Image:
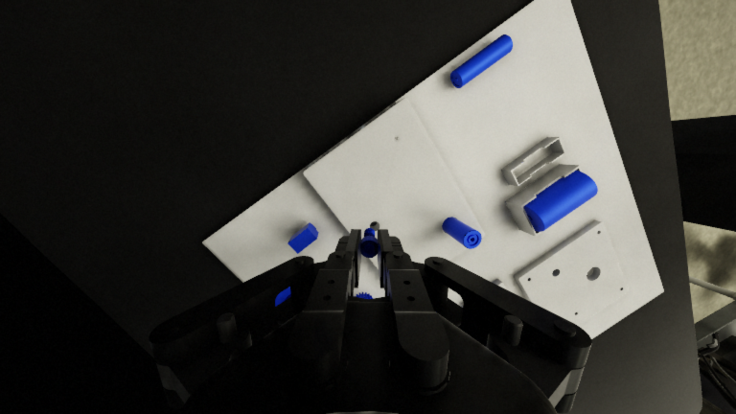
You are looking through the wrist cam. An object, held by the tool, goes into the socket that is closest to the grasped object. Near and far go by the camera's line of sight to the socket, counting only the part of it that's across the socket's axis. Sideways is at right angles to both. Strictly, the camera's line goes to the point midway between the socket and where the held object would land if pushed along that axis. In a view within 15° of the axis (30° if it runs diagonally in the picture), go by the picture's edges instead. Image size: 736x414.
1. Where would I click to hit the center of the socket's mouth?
(374, 226)
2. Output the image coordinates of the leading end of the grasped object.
(369, 232)
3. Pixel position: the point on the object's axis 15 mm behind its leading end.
(369, 240)
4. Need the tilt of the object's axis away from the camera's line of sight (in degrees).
21.9
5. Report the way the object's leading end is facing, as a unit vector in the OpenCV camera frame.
[0.01, -0.27, 0.96]
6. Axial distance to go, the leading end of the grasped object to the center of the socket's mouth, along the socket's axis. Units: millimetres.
Unclear from this far: probably 26 to 47 mm. A closer look would help.
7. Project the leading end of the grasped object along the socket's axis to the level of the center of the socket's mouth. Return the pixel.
(365, 221)
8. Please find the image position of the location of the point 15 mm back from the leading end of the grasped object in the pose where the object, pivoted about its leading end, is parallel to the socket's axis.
(372, 240)
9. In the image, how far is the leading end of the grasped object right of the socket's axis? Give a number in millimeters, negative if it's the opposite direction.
-6.2
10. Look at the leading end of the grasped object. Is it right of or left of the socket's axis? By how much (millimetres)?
6.2 mm left
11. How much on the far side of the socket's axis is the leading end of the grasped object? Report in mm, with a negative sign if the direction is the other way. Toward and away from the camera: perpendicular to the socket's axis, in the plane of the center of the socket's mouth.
-8.0
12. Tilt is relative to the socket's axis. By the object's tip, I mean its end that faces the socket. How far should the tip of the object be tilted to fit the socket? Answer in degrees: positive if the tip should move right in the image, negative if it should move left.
-8.0°
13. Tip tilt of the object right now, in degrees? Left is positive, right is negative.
-8.0°
